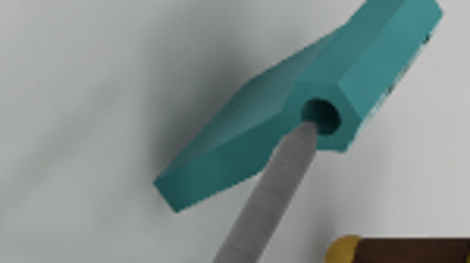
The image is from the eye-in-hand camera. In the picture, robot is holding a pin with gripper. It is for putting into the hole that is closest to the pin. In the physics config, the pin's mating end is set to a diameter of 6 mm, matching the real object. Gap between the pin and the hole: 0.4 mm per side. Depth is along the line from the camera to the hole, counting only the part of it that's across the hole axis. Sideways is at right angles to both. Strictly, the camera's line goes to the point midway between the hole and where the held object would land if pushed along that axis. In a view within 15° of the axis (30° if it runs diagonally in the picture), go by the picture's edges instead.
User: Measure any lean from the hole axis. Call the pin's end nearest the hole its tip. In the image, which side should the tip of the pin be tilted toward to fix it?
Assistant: Right
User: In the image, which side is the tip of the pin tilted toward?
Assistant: Left
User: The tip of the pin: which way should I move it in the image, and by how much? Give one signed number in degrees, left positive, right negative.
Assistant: -6°
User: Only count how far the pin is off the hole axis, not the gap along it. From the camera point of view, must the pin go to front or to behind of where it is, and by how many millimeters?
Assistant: To behind, 2.7 mm
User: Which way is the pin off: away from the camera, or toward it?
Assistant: toward
